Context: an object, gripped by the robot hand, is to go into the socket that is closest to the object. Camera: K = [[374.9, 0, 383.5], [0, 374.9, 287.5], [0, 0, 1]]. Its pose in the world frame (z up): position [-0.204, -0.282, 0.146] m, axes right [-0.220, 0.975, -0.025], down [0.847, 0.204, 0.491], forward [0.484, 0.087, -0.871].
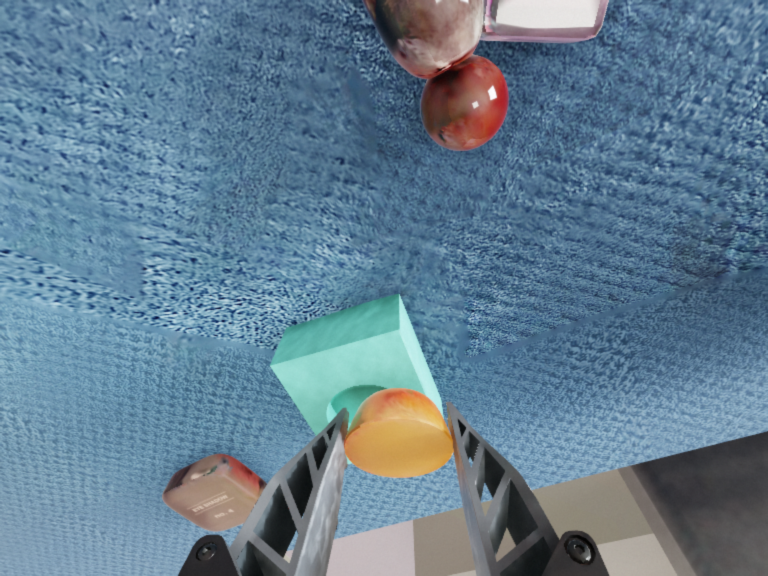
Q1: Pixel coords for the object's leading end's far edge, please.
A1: (396, 433)

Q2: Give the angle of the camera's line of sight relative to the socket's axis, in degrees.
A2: 48.5 degrees

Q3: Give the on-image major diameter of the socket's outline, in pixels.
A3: 85 px

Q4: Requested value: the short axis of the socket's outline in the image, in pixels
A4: 59 px

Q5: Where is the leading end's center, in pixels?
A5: (398, 411)

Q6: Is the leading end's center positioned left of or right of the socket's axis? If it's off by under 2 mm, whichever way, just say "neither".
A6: right

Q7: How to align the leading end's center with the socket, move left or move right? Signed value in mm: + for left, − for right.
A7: 12

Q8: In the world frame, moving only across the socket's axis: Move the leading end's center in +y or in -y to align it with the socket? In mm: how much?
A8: -y, 8 mm

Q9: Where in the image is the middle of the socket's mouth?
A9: (368, 416)

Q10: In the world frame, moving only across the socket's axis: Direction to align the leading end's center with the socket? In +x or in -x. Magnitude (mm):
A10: +x, 21 mm

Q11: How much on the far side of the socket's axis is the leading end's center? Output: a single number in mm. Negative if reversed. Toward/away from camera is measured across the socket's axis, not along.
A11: -19

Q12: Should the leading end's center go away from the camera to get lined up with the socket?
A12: yes

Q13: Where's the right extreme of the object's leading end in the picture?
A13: (437, 412)

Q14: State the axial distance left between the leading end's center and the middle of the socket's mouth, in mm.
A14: 13 mm

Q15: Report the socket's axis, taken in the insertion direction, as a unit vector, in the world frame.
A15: [0.00, 0.00, -1.00]

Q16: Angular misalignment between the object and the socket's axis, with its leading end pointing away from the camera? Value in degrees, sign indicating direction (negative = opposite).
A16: -7.4

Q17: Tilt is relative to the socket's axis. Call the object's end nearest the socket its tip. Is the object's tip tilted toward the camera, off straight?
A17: Yes.

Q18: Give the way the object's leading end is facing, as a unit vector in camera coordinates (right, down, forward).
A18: [0.02, -0.60, 0.80]

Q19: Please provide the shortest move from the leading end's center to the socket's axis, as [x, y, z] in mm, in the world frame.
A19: [20.7, -8.4, 0.0]

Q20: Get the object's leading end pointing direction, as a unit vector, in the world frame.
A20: [-0.12, -0.03, -0.99]

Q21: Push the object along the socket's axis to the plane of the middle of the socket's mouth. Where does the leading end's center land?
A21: (397, 386)

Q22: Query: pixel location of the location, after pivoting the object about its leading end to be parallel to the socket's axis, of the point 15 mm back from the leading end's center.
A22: (398, 443)
